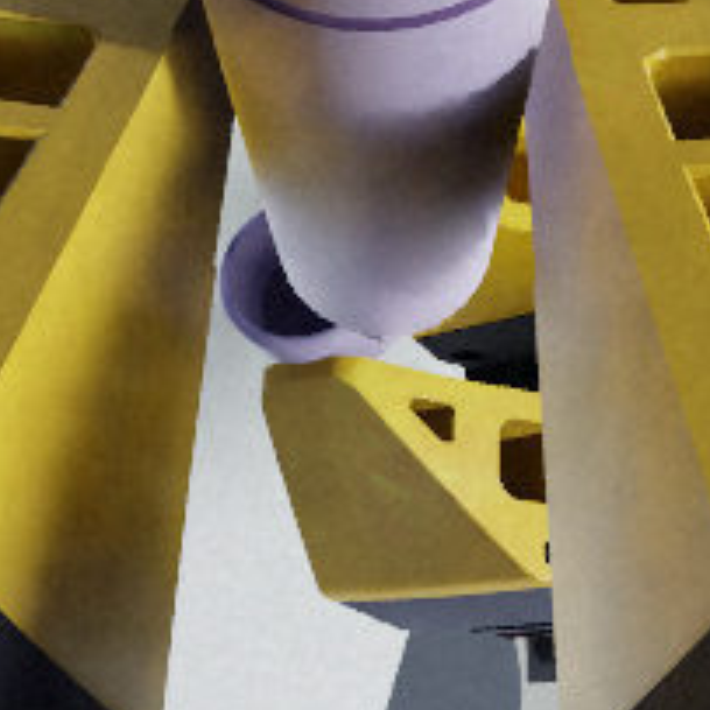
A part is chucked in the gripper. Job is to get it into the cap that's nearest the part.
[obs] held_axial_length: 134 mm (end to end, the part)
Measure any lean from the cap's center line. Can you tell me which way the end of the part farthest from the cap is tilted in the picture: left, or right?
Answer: Right
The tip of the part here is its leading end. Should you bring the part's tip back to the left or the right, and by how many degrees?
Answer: The right, 16°
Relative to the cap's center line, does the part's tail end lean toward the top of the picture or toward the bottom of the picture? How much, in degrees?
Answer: 7° down
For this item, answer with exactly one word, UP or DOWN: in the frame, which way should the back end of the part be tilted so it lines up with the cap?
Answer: UP
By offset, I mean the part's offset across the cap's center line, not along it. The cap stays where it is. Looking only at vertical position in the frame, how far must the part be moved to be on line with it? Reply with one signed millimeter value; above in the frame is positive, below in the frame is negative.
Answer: +3.4 mm
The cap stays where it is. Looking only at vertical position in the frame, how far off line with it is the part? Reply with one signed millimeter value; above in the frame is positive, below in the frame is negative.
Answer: -3.4 mm
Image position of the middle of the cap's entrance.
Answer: (298, 268)
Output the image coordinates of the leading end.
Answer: (386, 274)
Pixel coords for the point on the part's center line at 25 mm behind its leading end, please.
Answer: (383, 211)
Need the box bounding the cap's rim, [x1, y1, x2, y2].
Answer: [226, 202, 373, 337]
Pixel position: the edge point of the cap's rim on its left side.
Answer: (226, 271)
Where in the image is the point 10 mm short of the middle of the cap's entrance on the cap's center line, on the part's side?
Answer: (269, 237)
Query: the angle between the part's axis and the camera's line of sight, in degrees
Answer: 14
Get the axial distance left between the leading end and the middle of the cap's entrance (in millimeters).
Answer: 5.1
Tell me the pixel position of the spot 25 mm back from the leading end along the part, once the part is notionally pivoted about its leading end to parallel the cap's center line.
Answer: (314, 184)
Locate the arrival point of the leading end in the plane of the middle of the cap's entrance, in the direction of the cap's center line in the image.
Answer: (398, 289)
